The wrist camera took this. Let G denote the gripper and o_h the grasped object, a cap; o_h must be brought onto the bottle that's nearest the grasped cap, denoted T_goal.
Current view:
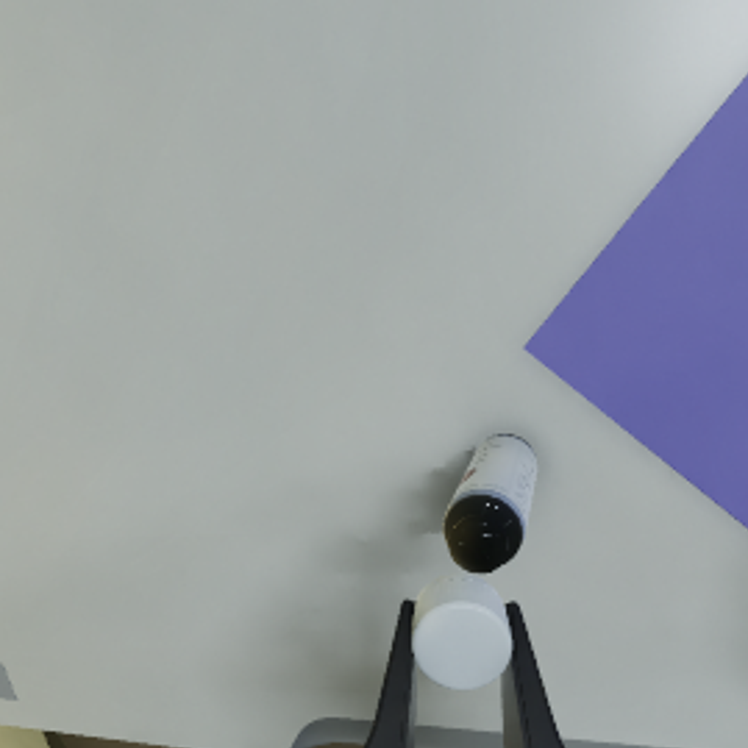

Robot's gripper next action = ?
Tilt the cap's back end 12° left and 9° away from the camera, pivoting on its leading end. Shift the cap 0.9 mm left and 2.2 mm toward the camera. Then push it straight on.
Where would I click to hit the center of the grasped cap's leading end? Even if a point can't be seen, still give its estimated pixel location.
(458, 613)
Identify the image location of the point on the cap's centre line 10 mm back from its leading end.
(461, 638)
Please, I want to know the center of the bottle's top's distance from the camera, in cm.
15.8 cm
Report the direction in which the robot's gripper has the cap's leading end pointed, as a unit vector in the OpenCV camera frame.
[0.08, -0.23, 0.97]
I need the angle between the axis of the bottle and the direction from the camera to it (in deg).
31°
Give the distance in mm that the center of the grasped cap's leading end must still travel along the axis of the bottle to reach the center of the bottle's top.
26.7 mm
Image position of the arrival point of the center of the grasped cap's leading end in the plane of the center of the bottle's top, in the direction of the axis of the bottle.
(477, 556)
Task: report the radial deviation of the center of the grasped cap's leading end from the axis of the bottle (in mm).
2.4 mm
